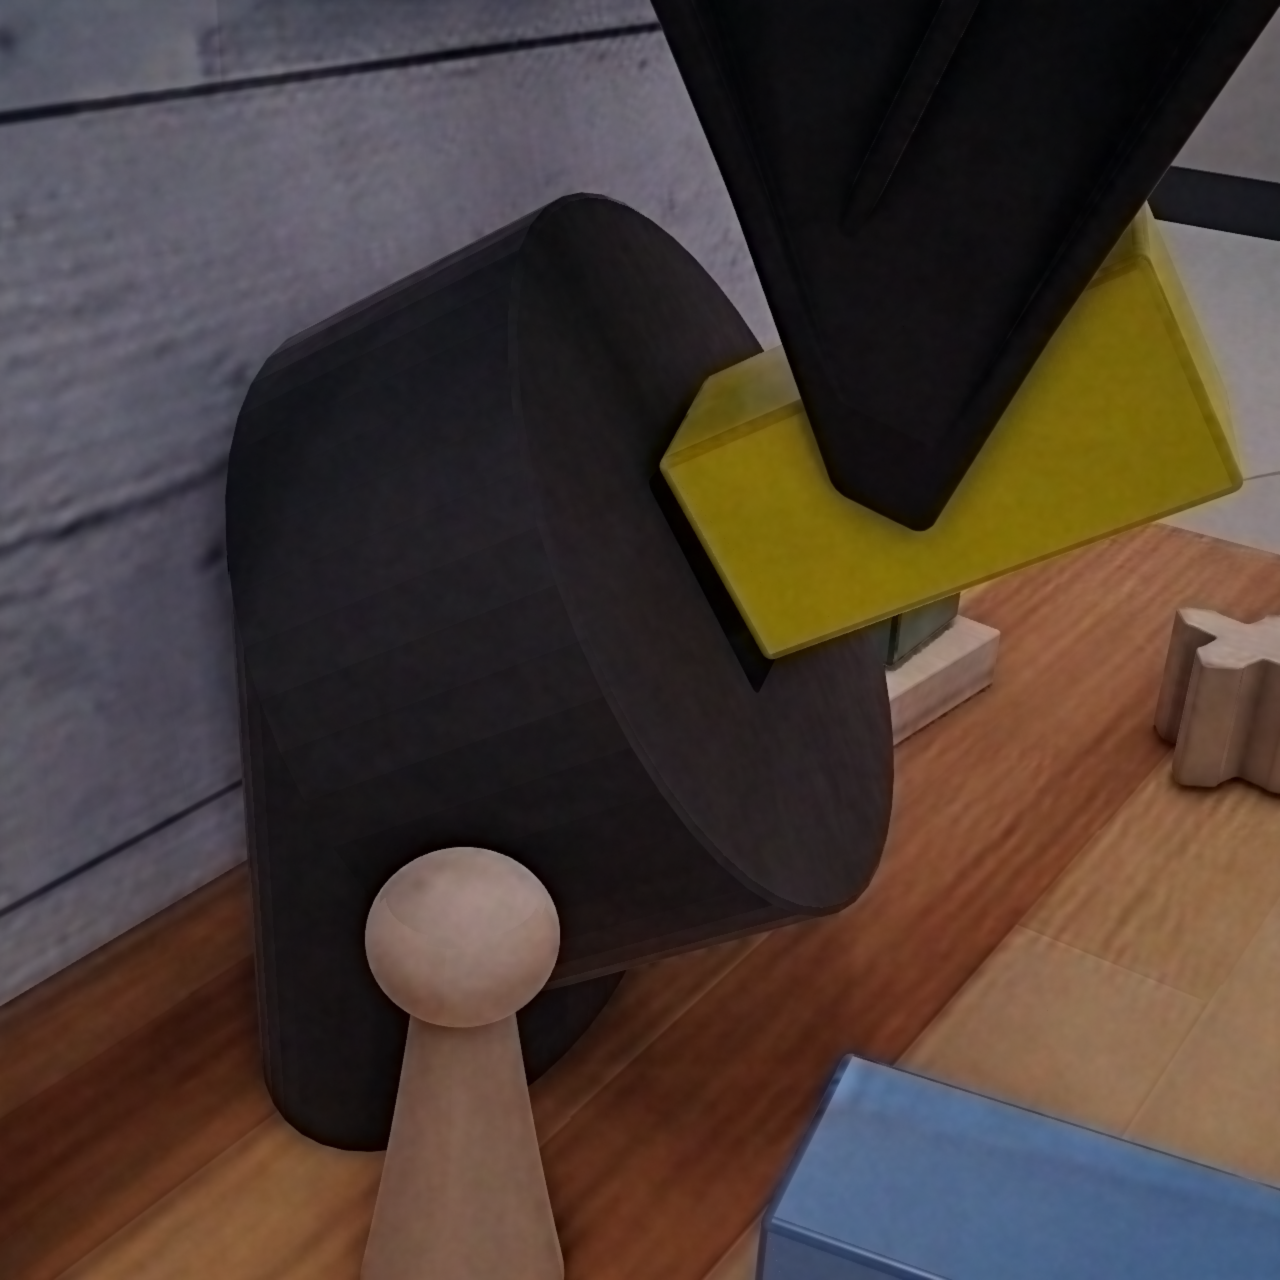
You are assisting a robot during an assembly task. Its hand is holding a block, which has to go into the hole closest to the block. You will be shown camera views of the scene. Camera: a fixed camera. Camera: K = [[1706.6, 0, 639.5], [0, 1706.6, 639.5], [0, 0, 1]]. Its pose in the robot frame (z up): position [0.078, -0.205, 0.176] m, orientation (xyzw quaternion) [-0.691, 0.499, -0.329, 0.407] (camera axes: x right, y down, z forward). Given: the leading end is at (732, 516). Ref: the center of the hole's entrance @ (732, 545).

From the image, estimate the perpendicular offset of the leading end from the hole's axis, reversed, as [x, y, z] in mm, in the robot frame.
[2.9, -2.2, -3.7]
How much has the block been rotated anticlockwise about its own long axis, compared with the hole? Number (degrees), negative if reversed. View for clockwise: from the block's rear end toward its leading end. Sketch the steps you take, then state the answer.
Across its leading end, its midline runs from (679, 418) to (784, 610)
Matched to the hole, that would run from (681, 415) to (782, 614)
So it's rolled about 5° anticlockwise
=> 5
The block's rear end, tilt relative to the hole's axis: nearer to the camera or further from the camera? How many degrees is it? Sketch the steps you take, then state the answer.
If it were straight, the block would be seen about 69° from end-on
It's seen about 70° from end-on
Its rear end leans 70 - 69 = 1° further from the camera, so its leading end points nearer to the camera
=> 1° further
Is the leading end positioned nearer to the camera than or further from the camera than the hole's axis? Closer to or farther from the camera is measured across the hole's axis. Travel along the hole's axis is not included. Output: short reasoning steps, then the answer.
Leading end at (732, 516), hole at (732, 545)
Gap along the axis ≈ 3.0 mm
Pushed straight in, it lands at (712, 524)
Its miss has a component of 11.1 px nearer to the camera
Scale that way ≈ 2.86 px/mm
Offset = 11.1 / 2.86 = 3.9 mm
=> Nearer
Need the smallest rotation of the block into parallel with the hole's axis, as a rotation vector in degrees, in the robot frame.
[0, -1, -1]
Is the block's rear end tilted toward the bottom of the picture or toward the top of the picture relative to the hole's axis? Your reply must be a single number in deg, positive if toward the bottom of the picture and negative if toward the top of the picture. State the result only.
-1
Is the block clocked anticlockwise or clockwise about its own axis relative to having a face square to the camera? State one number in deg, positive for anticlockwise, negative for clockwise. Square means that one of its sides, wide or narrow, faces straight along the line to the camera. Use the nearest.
19
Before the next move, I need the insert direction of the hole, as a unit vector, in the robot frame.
[0.00, 0.86, -0.51]
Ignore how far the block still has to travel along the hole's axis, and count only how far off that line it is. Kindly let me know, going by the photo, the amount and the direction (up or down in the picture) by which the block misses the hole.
Up, 3.4 mm
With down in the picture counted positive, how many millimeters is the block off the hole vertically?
-3.4 mm
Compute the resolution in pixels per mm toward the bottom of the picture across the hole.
7.6
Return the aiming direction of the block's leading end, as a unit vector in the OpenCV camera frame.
[-0.85, 0.32, 0.42]
